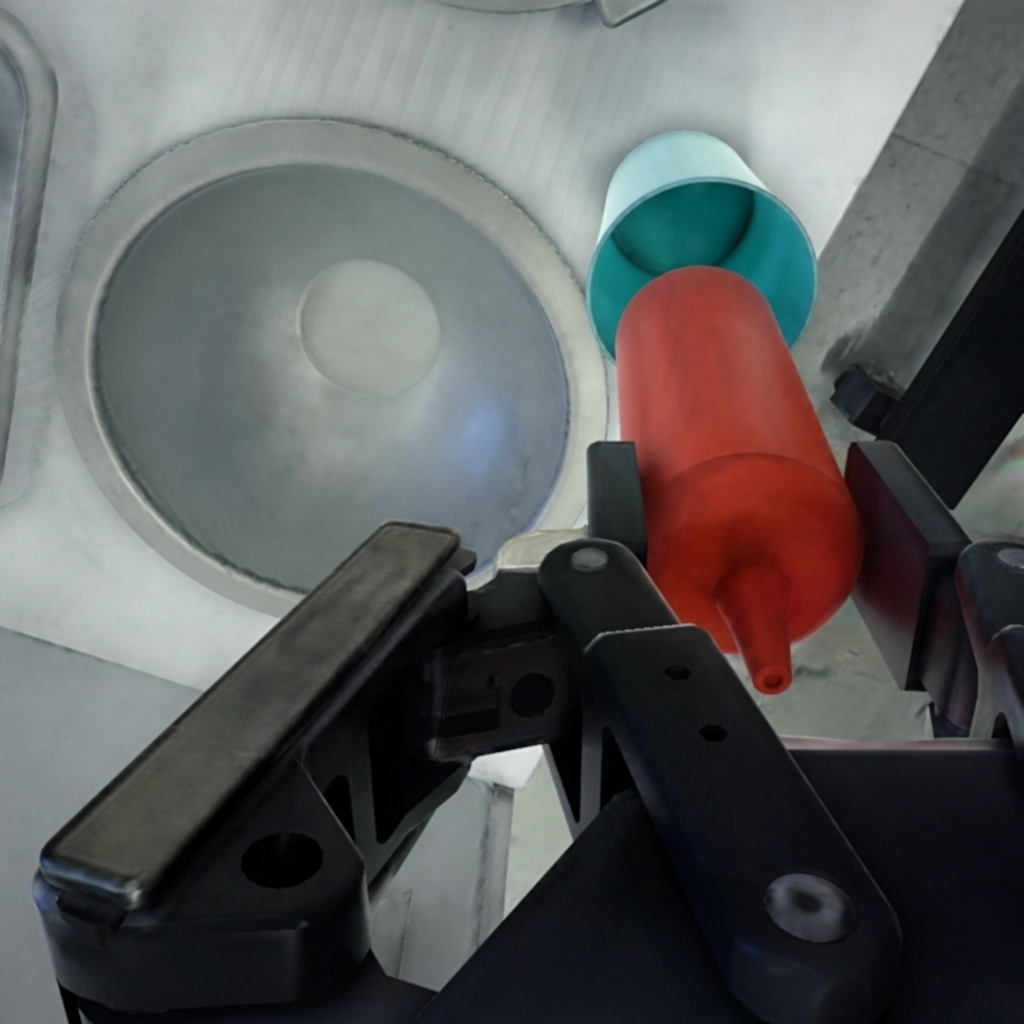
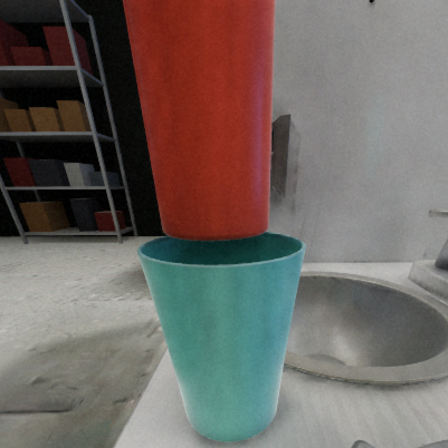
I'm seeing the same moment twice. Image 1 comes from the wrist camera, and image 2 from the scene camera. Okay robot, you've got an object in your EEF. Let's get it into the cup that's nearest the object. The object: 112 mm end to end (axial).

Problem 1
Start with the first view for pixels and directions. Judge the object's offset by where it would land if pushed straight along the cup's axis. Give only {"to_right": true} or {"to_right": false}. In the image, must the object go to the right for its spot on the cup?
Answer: {"to_right": true}

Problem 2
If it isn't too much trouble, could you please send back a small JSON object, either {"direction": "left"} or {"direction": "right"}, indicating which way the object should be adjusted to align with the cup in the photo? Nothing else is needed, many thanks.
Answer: {"direction": "right"}

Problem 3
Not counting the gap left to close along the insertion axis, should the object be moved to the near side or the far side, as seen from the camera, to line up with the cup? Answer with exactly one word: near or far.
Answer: near
